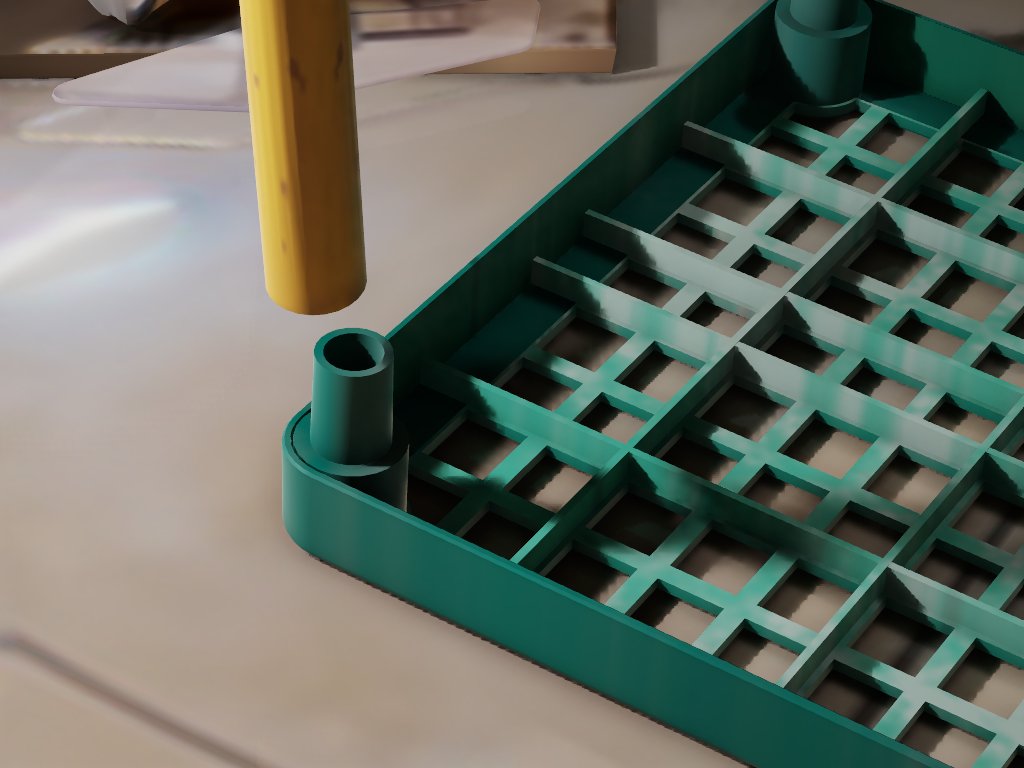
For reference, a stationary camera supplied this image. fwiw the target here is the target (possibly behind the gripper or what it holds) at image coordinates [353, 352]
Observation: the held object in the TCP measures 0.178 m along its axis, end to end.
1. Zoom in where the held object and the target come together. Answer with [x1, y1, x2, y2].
[90, 0, 540, 450]
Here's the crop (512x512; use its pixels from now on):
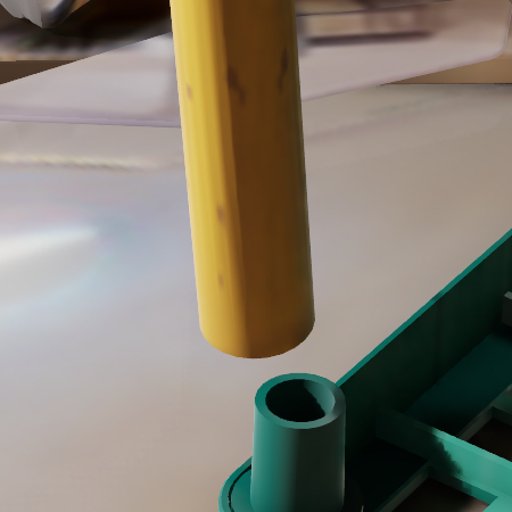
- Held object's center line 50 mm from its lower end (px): [239, 87]
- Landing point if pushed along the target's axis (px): [255, 393]
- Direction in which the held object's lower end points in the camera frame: [0.02, 0.72, 0.69]
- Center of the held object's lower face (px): [257, 319]

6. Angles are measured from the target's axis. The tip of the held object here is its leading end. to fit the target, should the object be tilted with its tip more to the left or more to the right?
left

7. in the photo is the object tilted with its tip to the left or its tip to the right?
right
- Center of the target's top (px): [300, 400]
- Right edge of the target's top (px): [345, 401]
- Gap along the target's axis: 16.0 mm

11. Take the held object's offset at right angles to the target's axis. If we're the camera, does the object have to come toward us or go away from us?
toward us

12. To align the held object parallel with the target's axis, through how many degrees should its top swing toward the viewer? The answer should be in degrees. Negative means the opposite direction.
-5.3

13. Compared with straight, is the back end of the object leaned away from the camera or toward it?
Toward the camera
